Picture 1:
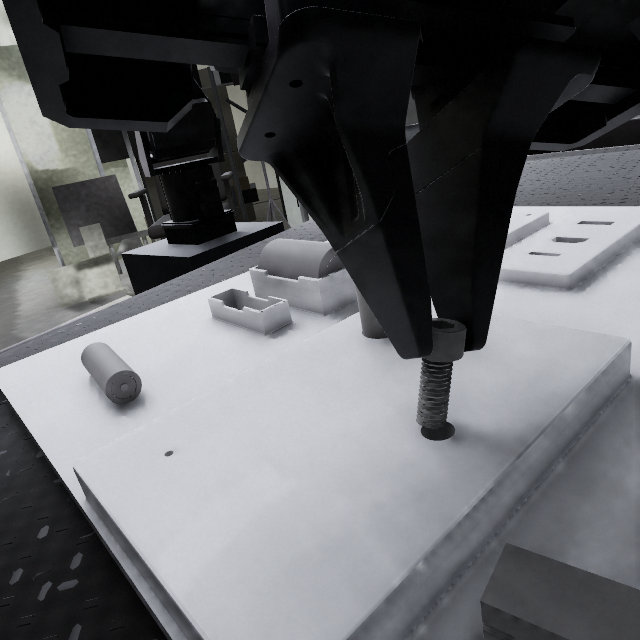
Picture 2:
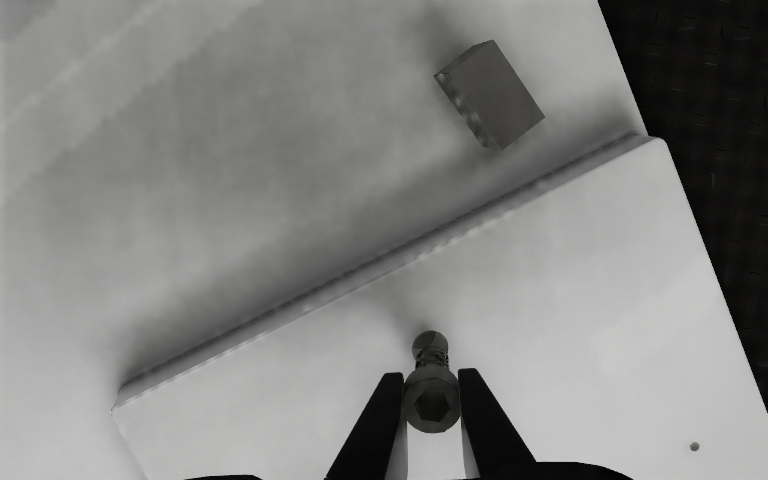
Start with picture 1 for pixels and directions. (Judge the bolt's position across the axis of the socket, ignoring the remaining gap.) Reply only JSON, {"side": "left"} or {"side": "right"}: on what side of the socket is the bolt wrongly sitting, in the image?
{"side": "left"}
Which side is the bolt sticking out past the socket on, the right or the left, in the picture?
left
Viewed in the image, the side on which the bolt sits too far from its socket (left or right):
Left
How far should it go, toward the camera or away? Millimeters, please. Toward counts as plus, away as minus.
+2.5 mm
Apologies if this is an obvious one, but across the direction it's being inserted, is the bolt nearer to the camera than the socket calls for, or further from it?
further
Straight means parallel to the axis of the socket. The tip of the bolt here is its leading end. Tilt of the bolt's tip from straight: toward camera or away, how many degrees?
Toward, 7°
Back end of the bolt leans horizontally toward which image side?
Right
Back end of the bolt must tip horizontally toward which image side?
Left
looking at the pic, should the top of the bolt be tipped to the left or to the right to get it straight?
left
